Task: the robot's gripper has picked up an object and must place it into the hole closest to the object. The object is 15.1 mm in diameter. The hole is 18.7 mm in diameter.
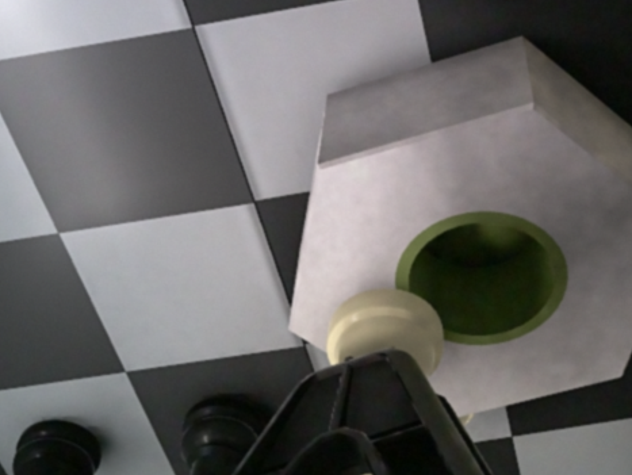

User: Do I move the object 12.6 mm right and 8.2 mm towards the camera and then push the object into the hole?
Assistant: Yes. It's already straight, so go ahead.
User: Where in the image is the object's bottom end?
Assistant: x=385, y=331
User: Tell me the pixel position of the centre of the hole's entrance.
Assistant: x=481, y=281
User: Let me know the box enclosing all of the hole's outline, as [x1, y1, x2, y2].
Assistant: [408, 222, 554, 335]
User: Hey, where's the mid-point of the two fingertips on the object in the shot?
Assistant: x=376, y=401
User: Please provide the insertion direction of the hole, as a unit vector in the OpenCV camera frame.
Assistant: [-0.04, -0.56, 0.83]
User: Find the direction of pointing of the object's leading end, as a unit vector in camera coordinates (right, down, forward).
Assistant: [-0.04, -0.56, 0.83]
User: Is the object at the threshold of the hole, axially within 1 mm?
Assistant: yes
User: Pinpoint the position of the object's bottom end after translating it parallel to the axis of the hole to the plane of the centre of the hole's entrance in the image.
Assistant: x=385, y=330
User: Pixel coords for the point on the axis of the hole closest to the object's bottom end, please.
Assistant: x=481, y=281
